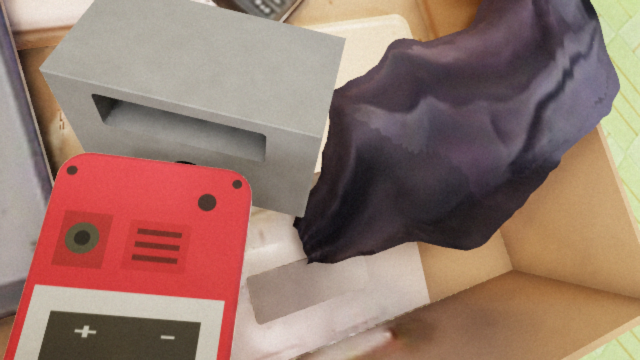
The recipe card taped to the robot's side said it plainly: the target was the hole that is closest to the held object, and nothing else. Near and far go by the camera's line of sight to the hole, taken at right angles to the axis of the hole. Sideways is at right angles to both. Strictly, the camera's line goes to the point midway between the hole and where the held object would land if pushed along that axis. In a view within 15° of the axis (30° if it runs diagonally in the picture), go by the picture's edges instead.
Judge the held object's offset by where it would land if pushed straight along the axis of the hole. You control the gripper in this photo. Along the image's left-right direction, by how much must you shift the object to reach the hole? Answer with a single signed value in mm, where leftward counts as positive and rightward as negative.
+1 mm
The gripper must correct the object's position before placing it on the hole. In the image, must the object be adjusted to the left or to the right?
To the left
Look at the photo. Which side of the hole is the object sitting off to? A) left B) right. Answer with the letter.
B
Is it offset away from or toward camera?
Away
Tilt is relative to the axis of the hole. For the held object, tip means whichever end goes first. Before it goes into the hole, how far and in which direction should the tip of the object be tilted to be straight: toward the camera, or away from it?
11° away from the camera
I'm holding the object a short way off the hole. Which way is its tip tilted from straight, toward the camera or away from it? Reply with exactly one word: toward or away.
toward
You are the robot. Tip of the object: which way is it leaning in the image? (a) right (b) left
b
